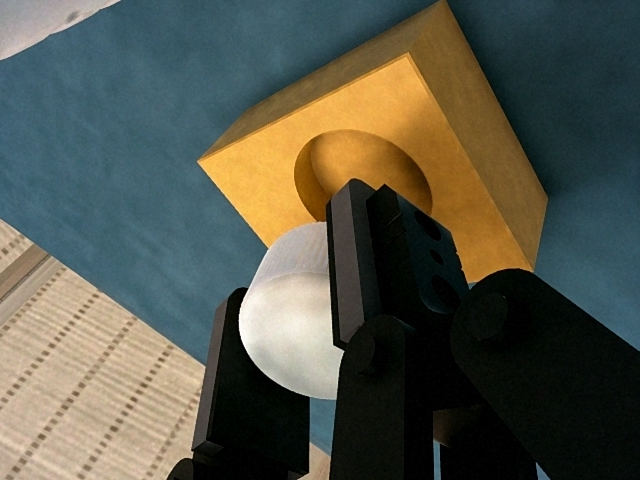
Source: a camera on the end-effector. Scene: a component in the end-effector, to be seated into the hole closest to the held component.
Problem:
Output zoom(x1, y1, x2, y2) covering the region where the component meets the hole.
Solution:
zoom(210, 90, 600, 480)
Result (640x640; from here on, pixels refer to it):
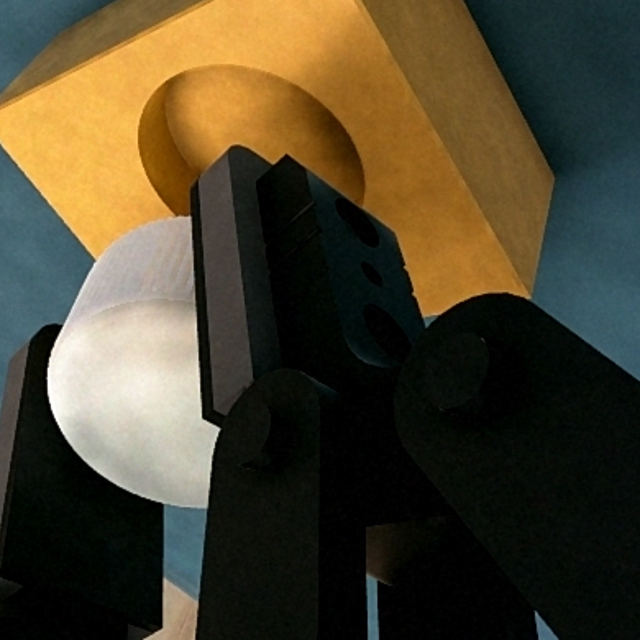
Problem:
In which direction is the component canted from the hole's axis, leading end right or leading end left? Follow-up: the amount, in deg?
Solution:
6 degrees left
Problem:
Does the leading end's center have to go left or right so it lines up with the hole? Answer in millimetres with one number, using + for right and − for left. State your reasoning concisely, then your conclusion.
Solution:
Leading end at (203, 323), hole at (246, 169)
Gap along the axis ≈ 30.2 mm
Pushed straight in, it lands at (277, 184)
Its miss has a component of 34.0 px right
Scale that way ≈ 6.5 px/mm
Offset = 34.0 / 6.5 = 5.2 mm
So: -5.2
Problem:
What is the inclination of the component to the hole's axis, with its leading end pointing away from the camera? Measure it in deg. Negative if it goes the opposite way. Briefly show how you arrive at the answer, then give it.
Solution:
If it were straight, the component would be seen about 53° from end-on
It's seen about 37° from end-on
Its rear end leans 53 - 37 = 16° closer to the camera, so its leading end points farther from the camera
So: 16
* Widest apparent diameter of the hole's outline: 240 px
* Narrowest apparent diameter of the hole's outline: 178 px
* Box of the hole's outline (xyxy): [137, 64, 365, 259]
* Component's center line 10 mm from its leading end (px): (189, 370)
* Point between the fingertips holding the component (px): (175, 320)
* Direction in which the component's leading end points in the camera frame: [0.19, -0.50, 0.84]
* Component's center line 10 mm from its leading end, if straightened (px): (173, 380)
